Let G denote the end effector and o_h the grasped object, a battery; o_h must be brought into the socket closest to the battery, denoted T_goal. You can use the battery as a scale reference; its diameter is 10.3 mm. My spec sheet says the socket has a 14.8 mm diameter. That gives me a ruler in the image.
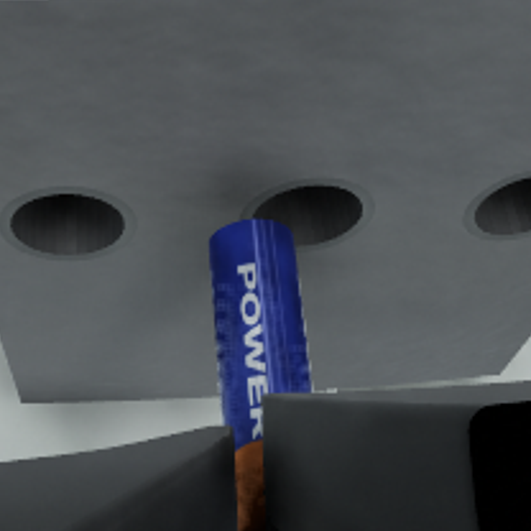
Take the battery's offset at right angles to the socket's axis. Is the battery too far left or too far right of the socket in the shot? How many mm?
Left, 7.4 mm
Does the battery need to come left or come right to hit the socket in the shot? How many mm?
Right, 7.4 mm
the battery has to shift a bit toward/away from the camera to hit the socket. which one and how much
away, 7.7 mm
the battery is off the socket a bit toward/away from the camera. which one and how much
toward, 7.7 mm
